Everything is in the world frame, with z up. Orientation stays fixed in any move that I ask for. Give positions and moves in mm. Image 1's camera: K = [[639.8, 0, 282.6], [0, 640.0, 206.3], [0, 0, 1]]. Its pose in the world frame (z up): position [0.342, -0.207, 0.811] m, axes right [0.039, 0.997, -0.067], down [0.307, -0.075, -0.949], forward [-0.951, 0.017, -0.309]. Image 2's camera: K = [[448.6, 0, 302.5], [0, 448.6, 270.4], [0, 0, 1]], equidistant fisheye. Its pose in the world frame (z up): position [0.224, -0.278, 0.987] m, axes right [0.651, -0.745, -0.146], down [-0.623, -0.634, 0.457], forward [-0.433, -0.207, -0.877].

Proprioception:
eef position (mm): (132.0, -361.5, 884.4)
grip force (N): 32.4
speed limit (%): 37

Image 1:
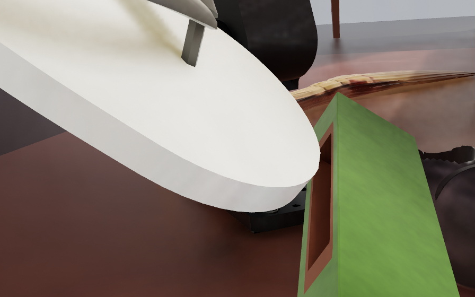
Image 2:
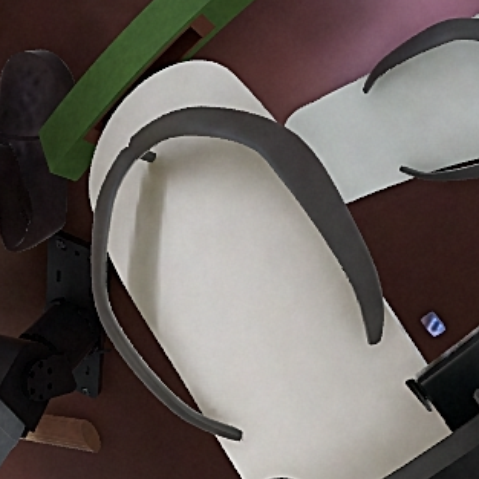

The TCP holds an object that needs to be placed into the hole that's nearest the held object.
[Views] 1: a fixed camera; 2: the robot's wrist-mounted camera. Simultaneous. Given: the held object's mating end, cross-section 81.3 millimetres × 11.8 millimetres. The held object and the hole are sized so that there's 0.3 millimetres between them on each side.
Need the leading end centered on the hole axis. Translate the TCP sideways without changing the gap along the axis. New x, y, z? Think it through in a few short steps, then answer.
Now at (132.0, -361.5, 884.4)
Move by (9.1, -1.7, -2.6)
x: 132.0 + 9.1 = 141.1
y: -361.5 - 1.7 = -363.2
z: 884.4 - 2.6 = 881.8
Answer: (141.1, -363.2, 881.8)
